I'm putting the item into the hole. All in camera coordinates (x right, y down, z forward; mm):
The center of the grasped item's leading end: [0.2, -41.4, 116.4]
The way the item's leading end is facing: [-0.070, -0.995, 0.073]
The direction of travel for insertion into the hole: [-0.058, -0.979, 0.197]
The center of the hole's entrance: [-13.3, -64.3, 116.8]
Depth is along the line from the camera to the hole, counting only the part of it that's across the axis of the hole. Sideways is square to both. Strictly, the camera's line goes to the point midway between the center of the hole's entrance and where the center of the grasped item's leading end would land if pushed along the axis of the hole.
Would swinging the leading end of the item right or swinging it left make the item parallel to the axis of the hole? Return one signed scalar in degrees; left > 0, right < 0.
-1

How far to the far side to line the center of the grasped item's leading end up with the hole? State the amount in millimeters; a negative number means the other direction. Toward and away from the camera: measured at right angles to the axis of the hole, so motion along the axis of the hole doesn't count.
-3.9

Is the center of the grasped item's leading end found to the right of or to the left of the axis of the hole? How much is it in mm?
Right, 12.2 mm

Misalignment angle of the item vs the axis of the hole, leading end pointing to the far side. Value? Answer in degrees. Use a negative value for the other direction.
-7
